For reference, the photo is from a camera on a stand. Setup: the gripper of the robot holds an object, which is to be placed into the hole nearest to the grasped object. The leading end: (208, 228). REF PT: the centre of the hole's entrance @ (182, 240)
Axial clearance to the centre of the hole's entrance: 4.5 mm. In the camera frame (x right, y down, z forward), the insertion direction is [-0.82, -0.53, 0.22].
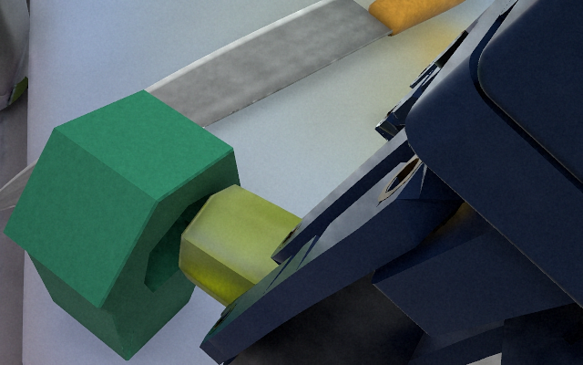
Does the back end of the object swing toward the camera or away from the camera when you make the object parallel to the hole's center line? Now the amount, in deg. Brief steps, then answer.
If it were straight, the object would be seen about 72° from end-on
It's seen about 66° from end-on
Its back end leans 72 - 66 = 6° toward the camera, so its leading end points away from the camera
Answer: 6° away

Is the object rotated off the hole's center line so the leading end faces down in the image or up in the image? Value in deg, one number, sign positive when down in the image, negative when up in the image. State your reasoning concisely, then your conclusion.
Leading end at (208, 228)
20 mm back along its center line: (262, 262)
If it were straight, that would be at (262, 265)
The difference has a component of 2.6 px up in the image
At about 3.49 px/mm, that's 2.6 / 3.49 = 0.7 mm
Its back end leans asin(0.7 / 20) = 2° that way, so its leading end points down in the image
Answer: 2
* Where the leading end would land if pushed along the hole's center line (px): (197, 219)
